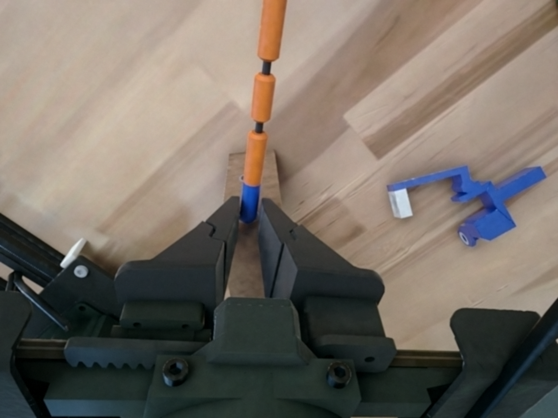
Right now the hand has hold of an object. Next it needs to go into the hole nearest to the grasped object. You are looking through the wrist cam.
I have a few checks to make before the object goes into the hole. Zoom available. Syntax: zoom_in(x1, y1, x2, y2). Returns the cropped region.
zoom_in(200, 170, 300, 270)
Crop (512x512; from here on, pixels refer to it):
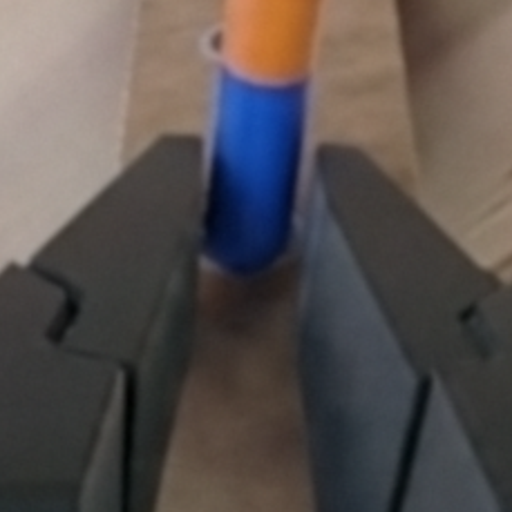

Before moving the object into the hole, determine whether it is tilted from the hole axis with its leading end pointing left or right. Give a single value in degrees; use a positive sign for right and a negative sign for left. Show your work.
Leading end at (242, 267)
20 mm back along its center line: (263, 94)
If it were straight, that would be at (212, 78)
The difference has a component of 47.6 px right
At about 11.34 px/mm, that's 47.6 / 11.34 = 4.2 mm
Its back end leans asin(4.2 / 20) = 12° that way, so its leading end points left
So: -12

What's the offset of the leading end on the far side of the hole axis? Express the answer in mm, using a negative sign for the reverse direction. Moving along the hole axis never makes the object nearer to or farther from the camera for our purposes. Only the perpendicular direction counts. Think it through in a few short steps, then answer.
Leading end at (242, 267), hole at (249, 239)
Gap along the axis ≈ 1.2 mm
Pushed straight in, it lands at (243, 278)
Its miss has a component of 37.4 px to the near side
Scale that way ≈ 5.42 px/mm
Offset = 37.4 / 5.42 = 6.9 mm
So: -6.9

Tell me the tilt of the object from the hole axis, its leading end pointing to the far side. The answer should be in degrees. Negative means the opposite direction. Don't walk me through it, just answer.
9

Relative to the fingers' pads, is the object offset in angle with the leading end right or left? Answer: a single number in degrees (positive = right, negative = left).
0

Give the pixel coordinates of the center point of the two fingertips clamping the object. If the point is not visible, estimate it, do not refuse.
(253, 155)

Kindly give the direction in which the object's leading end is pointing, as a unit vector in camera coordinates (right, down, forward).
[-0.14, 0.78, 0.61]

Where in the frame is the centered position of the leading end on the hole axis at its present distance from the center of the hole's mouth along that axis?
(247, 228)
